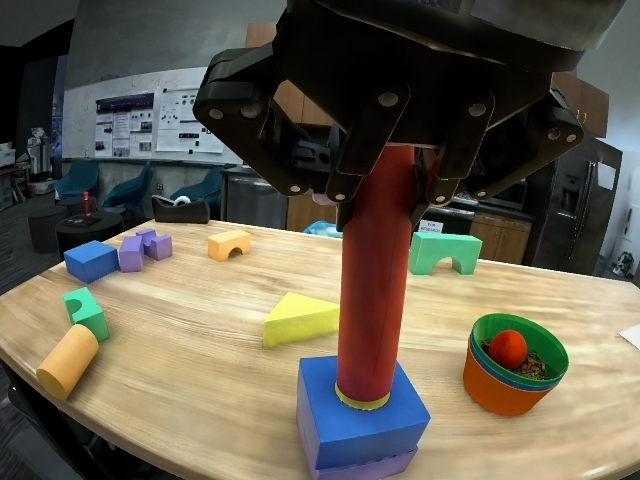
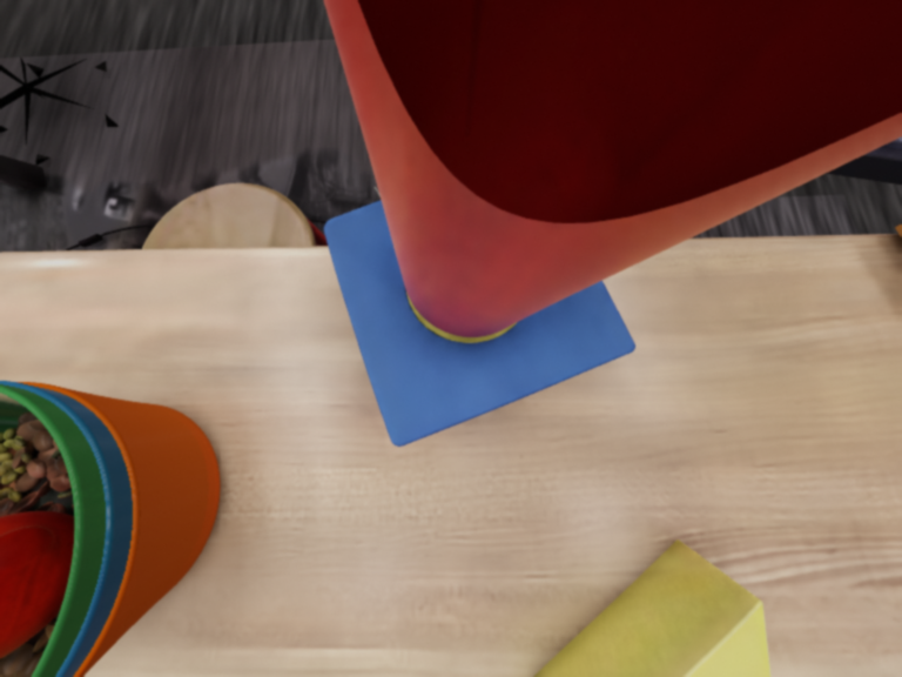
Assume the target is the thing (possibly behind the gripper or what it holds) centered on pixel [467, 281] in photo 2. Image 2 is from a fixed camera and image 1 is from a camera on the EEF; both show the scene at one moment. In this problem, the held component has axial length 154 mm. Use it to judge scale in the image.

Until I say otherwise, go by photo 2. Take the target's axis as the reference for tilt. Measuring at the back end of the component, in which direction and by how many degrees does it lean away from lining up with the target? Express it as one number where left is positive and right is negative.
-6°
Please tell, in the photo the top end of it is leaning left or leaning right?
right
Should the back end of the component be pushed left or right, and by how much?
Left, 6°
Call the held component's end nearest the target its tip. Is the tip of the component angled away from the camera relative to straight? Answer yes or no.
yes
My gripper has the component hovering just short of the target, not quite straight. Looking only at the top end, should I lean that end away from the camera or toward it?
Away from the camera.
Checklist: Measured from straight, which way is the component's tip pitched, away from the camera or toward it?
The tip is pitched 3° away from the camera.
